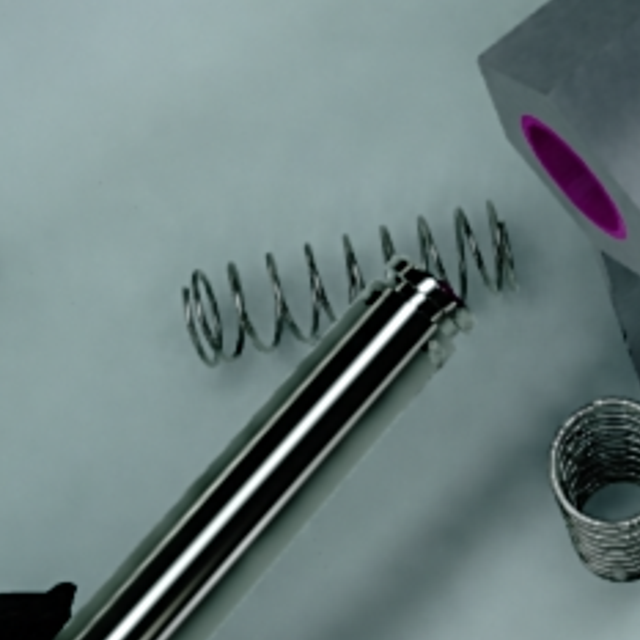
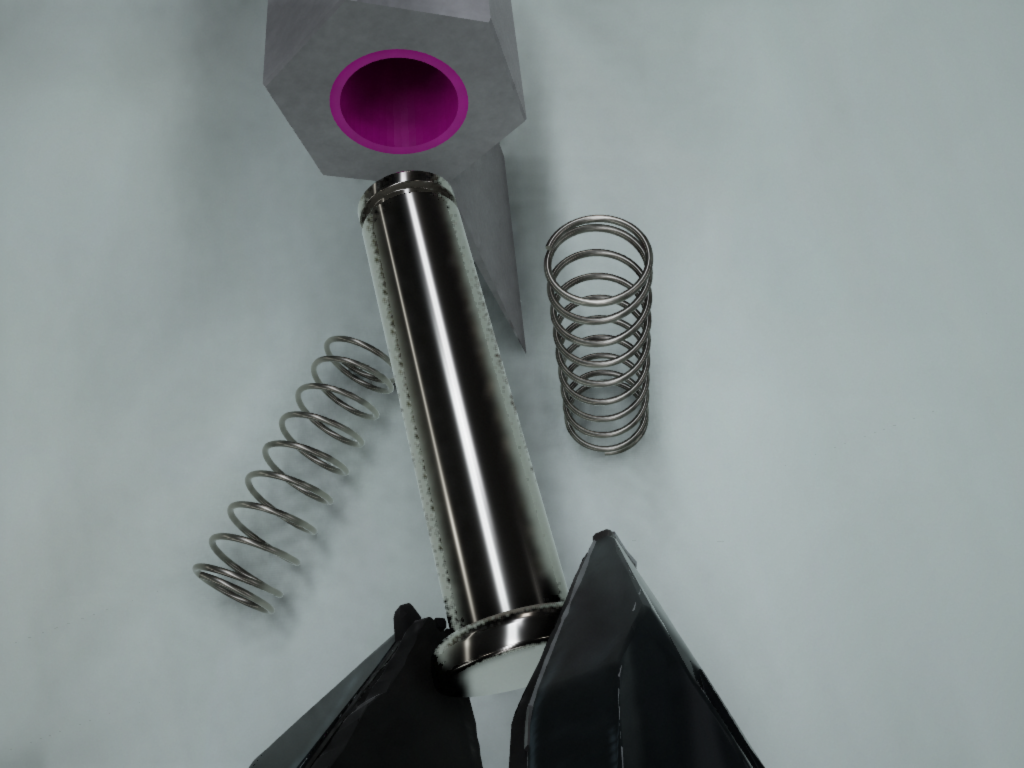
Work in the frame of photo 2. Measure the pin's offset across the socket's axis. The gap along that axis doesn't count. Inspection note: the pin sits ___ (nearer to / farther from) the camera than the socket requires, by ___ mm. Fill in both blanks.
Nearer to, 3 mm
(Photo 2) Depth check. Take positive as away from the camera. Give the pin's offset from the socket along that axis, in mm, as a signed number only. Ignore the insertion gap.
-3
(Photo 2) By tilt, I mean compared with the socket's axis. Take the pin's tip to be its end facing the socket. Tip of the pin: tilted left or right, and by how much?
Left by 9°
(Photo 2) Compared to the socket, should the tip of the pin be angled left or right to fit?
Right.
